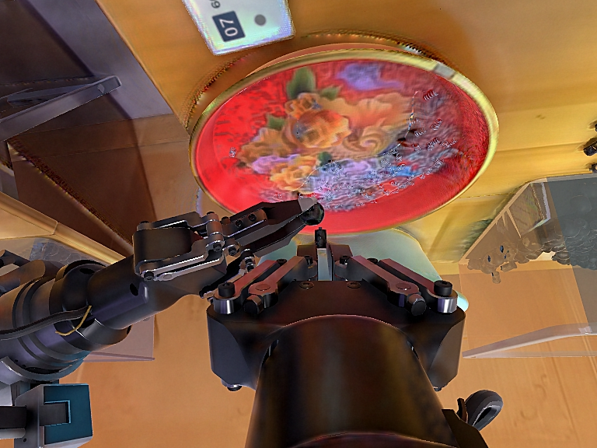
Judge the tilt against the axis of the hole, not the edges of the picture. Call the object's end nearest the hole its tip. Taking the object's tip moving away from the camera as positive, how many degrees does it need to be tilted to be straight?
16.3°
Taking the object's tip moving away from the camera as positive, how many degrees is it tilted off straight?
-16.3°
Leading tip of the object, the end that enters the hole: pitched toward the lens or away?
Toward the lens
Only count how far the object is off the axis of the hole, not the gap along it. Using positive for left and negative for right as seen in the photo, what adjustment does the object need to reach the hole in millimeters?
+5.7 mm
